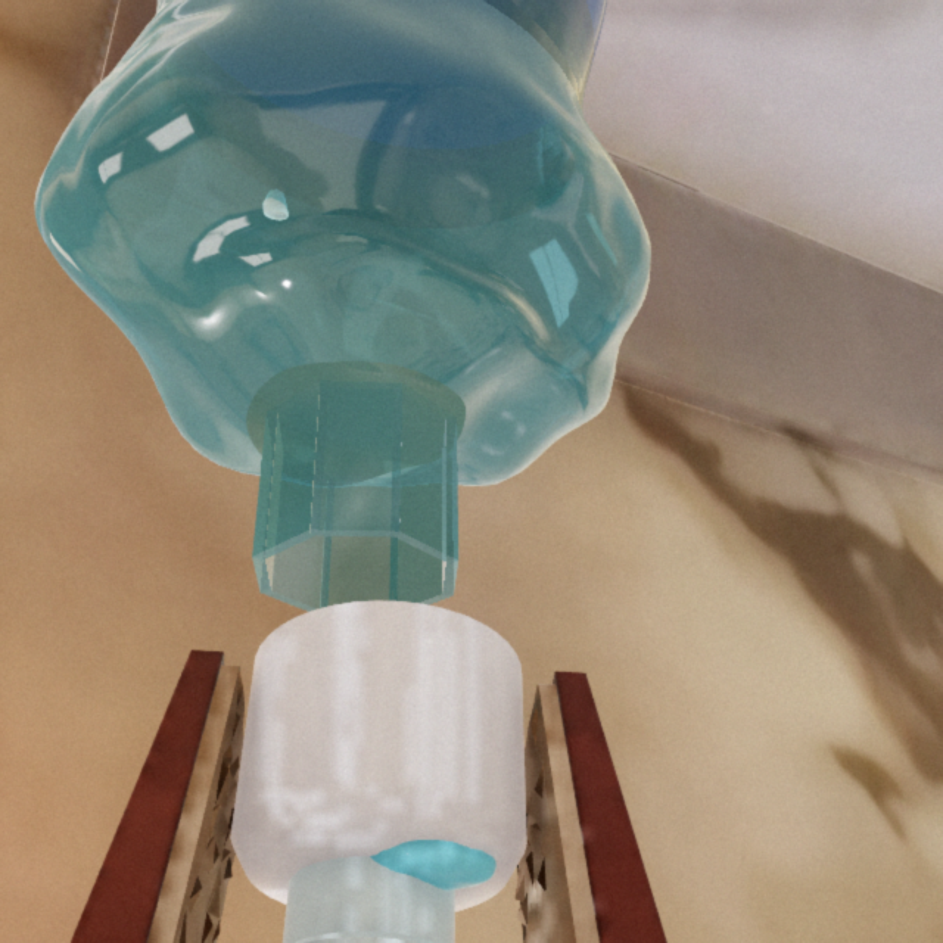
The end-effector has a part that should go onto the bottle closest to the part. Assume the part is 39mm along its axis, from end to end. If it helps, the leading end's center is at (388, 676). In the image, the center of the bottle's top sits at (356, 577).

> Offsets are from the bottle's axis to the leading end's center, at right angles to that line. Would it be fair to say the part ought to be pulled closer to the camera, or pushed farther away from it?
pulled
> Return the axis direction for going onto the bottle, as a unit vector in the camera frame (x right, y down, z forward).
[-0.02, -0.86, 0.52]
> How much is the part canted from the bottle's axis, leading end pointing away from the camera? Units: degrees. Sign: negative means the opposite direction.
10
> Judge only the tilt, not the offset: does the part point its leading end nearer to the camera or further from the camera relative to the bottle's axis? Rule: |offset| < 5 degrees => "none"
further
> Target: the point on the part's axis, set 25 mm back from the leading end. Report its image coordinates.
(377, 893)
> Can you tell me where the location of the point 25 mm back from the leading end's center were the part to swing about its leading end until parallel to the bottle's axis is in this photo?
(383, 905)
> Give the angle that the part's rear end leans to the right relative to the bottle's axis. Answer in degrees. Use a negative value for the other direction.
-2
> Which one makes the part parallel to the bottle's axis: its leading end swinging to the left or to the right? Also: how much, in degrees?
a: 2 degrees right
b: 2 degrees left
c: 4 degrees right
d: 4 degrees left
b
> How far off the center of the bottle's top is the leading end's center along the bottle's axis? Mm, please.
11.7 mm
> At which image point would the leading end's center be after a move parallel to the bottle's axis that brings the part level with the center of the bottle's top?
(390, 585)
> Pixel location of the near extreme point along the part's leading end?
(393, 600)
